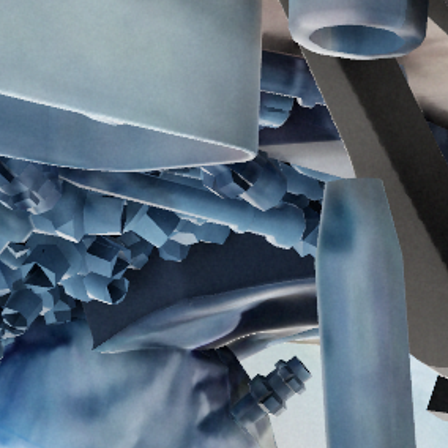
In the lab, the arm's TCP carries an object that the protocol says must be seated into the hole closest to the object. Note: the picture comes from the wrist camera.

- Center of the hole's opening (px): (357, 40)
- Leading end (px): (353, 182)
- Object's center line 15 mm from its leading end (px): (361, 309)
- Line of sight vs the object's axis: 82°
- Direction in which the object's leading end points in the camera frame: [-0.07, -1.00, 0.02]
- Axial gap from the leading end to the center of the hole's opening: 14.5 mm
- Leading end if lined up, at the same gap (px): (350, 171)
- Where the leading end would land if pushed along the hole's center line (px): (359, 60)
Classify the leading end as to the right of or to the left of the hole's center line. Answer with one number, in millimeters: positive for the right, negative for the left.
0.4
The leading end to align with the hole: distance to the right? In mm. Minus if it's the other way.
-0.4
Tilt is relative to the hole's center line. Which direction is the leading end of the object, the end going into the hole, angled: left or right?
left
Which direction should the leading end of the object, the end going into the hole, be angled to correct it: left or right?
right
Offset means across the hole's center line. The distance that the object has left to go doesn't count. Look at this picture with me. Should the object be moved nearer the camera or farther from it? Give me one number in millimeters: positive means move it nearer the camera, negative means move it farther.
+7.8 mm
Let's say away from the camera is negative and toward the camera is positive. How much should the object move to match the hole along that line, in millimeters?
+7.8 mm
